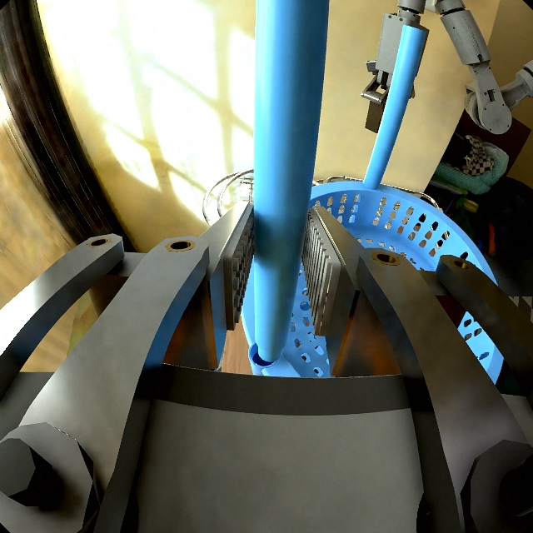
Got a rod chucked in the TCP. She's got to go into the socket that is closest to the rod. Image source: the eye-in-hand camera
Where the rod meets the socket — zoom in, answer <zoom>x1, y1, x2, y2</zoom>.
<zoom>210, 290, 310, 390</zoom>
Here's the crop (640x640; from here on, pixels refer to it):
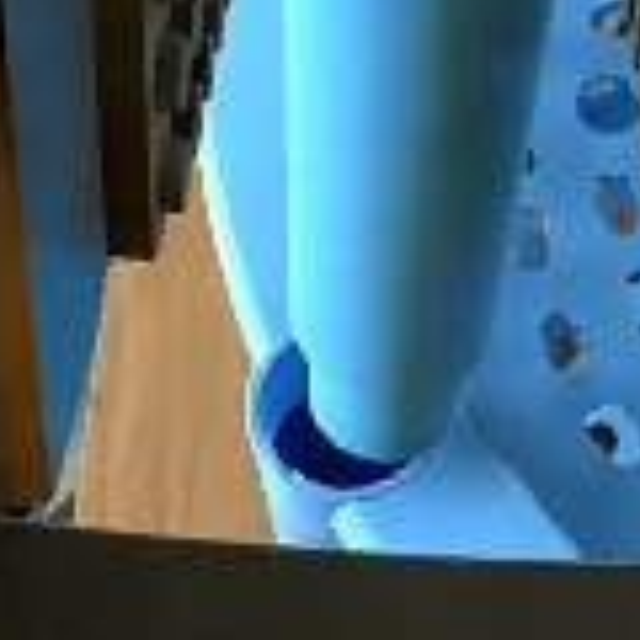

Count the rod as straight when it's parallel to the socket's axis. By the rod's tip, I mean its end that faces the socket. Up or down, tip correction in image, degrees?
Up 13°

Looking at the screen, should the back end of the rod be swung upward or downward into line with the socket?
downward
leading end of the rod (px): (387, 396)
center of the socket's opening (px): (346, 406)
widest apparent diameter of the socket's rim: 172 px
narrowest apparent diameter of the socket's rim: 162 px
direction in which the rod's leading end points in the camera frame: [-0.03, 0.74, 0.67]

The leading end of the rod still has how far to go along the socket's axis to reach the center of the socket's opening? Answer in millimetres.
Can't tell exactly when looking along the axis: about 0 to 11 mm. A look from the side would help.
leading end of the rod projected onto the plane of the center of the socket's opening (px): (386, 406)
